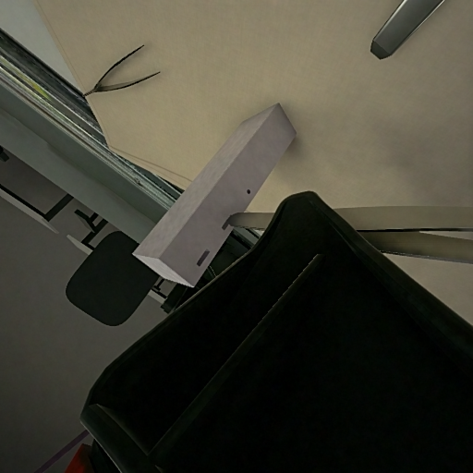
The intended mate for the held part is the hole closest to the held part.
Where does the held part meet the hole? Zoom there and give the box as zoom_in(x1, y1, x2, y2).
zoom_in(190, 160, 290, 260)
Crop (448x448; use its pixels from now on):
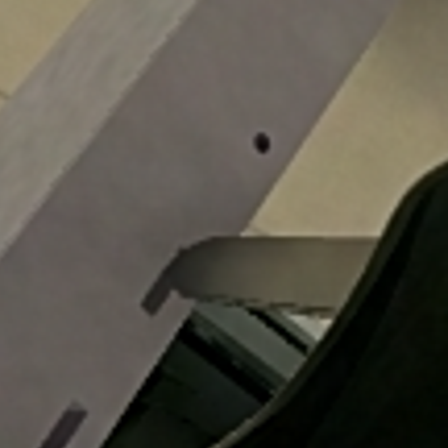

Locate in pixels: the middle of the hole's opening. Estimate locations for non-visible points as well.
(166, 281)

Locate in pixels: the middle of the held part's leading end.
(176, 265)

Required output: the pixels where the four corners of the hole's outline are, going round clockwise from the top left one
(180, 243), (194, 259), (152, 319), (138, 304)

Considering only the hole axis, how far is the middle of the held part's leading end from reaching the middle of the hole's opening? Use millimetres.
5.7 mm

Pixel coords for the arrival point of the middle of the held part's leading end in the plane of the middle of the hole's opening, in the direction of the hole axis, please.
(146, 267)

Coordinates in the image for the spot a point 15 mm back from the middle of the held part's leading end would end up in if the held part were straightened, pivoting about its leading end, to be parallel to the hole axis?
(263, 258)

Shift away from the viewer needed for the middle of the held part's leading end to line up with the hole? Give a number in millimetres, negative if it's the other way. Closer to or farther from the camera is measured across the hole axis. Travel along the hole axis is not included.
2.8

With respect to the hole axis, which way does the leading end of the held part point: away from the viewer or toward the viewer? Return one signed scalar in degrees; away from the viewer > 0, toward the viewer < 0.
2

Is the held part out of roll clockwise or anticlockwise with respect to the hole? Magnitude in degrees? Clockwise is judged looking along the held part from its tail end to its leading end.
clockwise, 1°

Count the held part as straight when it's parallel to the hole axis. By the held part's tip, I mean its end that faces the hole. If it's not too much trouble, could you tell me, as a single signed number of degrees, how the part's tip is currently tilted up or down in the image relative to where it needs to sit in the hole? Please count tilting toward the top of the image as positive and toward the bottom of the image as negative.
+5°

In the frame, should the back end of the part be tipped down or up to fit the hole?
up
